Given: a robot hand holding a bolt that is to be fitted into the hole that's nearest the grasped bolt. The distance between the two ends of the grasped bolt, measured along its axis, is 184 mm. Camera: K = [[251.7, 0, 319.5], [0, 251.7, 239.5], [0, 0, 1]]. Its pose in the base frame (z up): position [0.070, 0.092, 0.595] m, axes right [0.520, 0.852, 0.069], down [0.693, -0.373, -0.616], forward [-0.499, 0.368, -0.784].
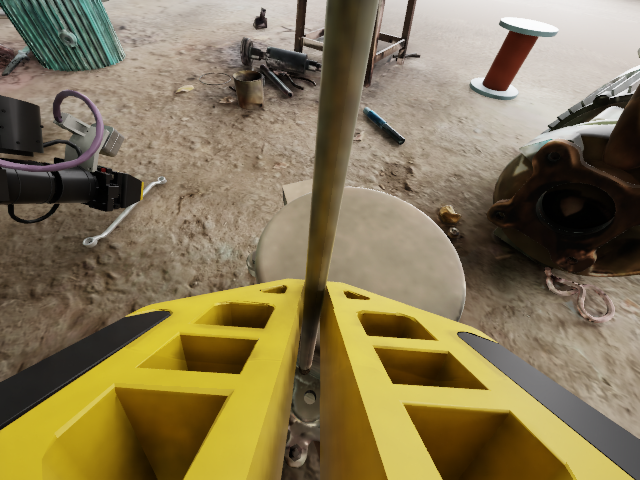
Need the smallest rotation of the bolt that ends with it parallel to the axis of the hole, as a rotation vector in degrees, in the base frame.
[4, 5, 0]
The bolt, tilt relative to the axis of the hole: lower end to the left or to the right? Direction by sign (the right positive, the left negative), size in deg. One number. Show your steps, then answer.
Lower end at (304, 368)
50 mm back along its center line: (311, 313)
If it were straight, that would be at (308, 330)
The difference has a component of 3.2 px to the right
At about 3.5 px/mm, that's 3.2 / 3.5 = 0.9 mm
Its upper end leans asin(0.9 / 50) = 1° that way, so its lower end points to the left
=> -1
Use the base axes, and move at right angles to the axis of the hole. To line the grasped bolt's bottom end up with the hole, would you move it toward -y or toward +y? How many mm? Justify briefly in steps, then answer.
Move to the right ≈ 3.4 mm, along [0.52, 0.85, 0.00]
Move toward the bottom of the picture ≈ 8.0 mm, along [0.85, -0.52, 0.00]
y: 3.4 × 0.85 + 8.0 × -0.52 = -1.3 mm
=> -y, 1.3 mm
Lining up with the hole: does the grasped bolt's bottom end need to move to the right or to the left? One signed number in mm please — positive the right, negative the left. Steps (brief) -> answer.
Lower end at (304, 368), hole at (310, 397)
Gap along the axis ≈ 21.9 mm
Pushed straight in, it lands at (303, 378)
Its miss has a component of 7.0 px to the left
Scale that way ≈ 2.03 px/mm
Offset = 7.0 / 2.03 = 3.4 mm
=> 3.4
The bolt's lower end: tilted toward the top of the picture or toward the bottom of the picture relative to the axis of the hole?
Down
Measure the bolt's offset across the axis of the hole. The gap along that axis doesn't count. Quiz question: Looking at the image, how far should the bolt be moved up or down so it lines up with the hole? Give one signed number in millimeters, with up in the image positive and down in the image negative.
-8.0 mm
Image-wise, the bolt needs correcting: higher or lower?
Lower
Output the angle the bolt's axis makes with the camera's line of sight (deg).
17°
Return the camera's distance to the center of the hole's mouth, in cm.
14.4 cm
